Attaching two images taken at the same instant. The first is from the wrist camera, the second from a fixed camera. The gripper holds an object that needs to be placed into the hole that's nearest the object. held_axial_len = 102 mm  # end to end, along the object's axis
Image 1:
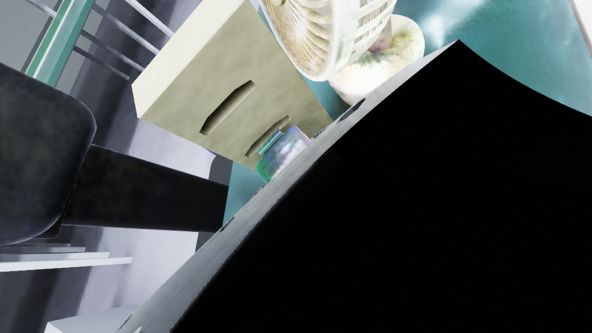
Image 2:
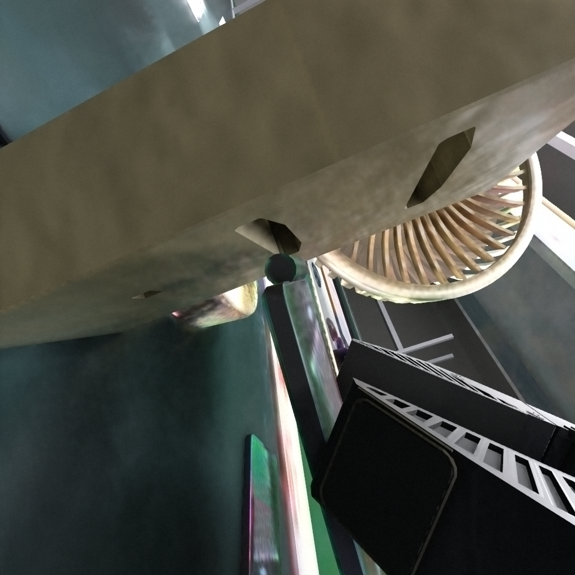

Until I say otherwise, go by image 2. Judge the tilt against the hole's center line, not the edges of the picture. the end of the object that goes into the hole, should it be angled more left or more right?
left

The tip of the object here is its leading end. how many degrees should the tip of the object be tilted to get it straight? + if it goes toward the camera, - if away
-6°
